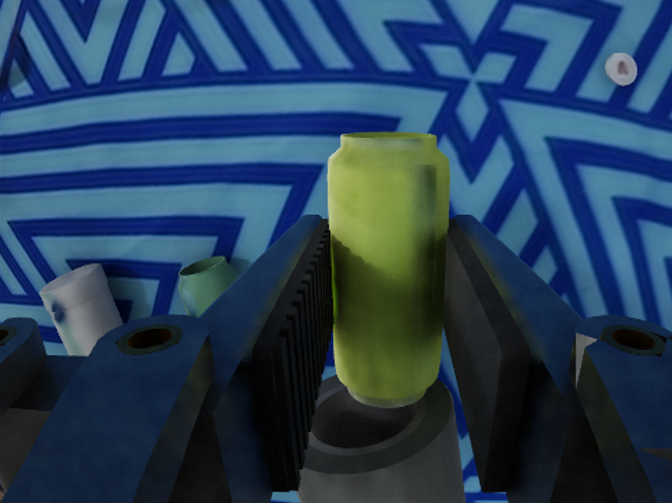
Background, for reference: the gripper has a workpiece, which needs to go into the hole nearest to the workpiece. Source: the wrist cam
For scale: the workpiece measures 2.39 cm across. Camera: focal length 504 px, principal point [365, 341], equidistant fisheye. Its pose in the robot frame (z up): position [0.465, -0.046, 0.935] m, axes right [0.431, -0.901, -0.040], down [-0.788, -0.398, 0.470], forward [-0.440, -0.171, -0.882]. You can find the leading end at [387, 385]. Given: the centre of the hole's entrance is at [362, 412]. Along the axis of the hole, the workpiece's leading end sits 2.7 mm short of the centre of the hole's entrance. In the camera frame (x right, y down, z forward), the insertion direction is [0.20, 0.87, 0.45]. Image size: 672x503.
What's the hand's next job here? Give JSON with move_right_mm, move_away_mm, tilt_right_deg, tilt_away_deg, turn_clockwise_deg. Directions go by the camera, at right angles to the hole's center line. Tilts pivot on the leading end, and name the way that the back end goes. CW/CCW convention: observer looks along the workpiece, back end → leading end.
{"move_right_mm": -6.9, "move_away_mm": -4.6, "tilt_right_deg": -11, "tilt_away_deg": 1, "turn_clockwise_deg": 0}
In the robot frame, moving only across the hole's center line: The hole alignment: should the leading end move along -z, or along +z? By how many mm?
+z, 5.6 mm
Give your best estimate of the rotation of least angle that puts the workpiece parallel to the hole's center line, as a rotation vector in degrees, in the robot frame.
[0, 0, 11]
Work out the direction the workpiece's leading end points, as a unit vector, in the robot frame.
[-0.90, -0.44, 0.01]
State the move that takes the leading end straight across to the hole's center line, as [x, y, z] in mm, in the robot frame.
[-3.7, 4.9, 5.6]
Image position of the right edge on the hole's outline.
[415, 400]
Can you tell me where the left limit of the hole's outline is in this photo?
[309, 424]
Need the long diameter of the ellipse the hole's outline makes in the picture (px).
109 px
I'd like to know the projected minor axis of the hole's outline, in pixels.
62 px
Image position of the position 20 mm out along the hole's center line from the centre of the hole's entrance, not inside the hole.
[343, 335]
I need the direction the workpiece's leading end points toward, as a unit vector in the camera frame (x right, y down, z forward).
[0.01, 0.89, 0.47]
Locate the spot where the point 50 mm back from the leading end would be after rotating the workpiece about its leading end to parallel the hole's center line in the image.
[339, 170]
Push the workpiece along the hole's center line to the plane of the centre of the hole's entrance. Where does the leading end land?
[389, 394]
